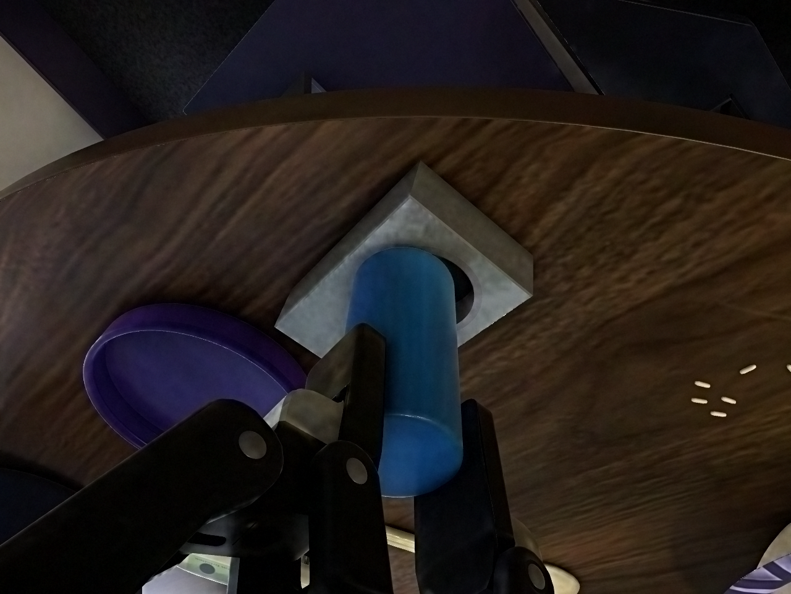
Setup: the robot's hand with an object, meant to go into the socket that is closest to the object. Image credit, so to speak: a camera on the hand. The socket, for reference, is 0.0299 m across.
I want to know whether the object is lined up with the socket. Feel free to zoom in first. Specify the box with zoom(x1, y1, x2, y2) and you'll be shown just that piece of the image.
zoom(230, 100, 670, 540)
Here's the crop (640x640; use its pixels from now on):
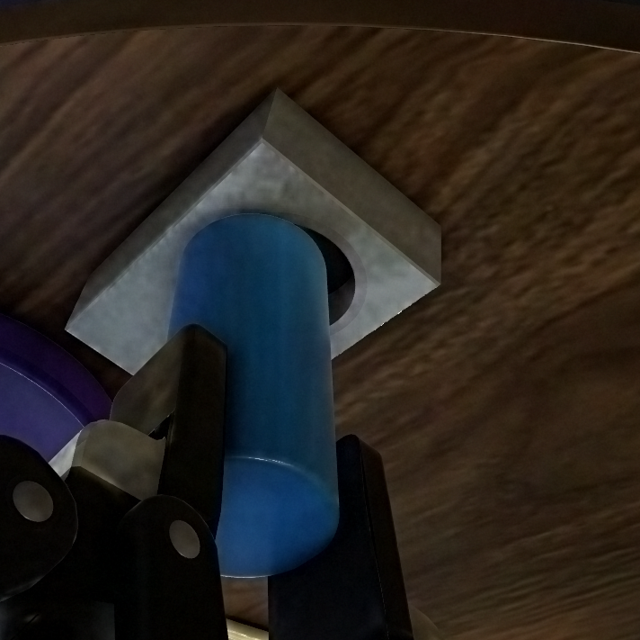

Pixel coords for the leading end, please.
(252, 272)

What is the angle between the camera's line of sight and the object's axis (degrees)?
37 deg

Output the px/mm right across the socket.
4.9

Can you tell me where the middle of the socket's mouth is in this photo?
(281, 281)

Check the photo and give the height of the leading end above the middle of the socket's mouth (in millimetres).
3.9 mm

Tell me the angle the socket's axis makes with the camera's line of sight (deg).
41 deg

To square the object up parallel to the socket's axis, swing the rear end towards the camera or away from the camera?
Away

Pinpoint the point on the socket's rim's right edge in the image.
(353, 298)

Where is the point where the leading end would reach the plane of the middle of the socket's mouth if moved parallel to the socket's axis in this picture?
(255, 260)

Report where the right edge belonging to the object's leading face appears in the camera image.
(324, 284)

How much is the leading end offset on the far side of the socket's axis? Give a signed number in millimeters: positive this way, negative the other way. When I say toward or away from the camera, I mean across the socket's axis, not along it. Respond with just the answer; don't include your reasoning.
-3.8

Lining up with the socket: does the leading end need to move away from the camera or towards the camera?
Away

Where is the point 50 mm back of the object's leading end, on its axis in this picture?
(242, 468)

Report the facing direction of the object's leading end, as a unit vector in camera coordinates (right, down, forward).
[0.04, -0.61, 0.79]

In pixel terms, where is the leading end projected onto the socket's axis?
(279, 293)

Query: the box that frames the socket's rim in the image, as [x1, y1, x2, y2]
[209, 222, 355, 335]
